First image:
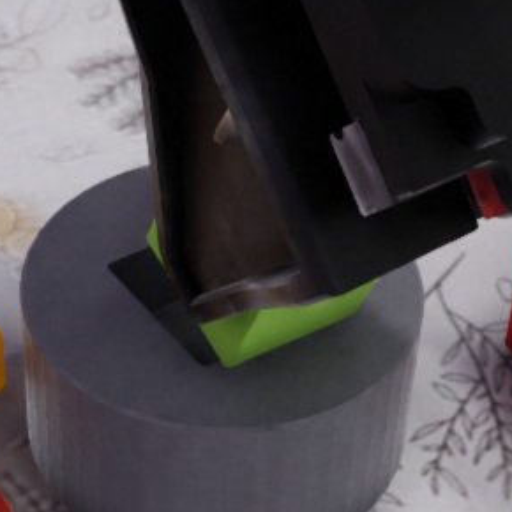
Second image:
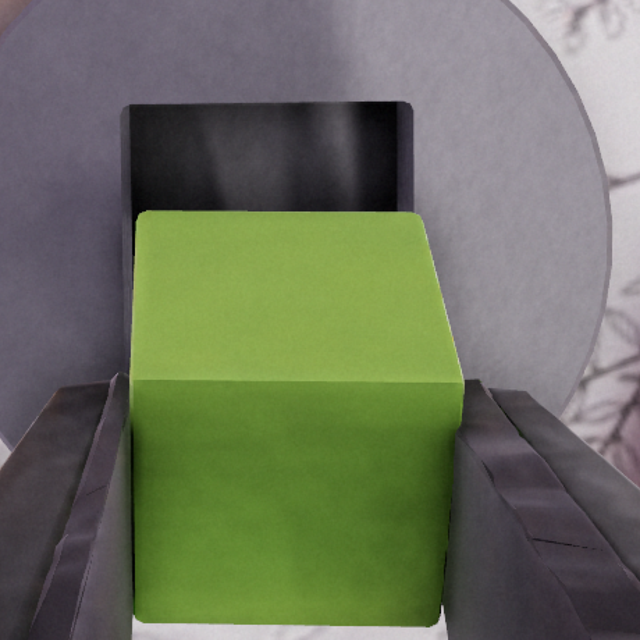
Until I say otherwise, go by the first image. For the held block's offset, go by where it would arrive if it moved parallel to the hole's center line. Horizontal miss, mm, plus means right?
4.0 mm
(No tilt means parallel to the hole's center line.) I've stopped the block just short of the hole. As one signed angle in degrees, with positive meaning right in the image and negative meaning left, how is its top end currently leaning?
13.8°
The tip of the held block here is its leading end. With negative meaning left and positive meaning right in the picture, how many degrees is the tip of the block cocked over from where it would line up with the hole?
-13.8°
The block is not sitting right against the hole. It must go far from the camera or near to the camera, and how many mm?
Far from the camera, by 4.6 mm.
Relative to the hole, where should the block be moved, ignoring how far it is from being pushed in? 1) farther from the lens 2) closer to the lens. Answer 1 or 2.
1
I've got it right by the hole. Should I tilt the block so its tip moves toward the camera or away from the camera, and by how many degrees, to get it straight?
Tip toward the camera, 16.4°
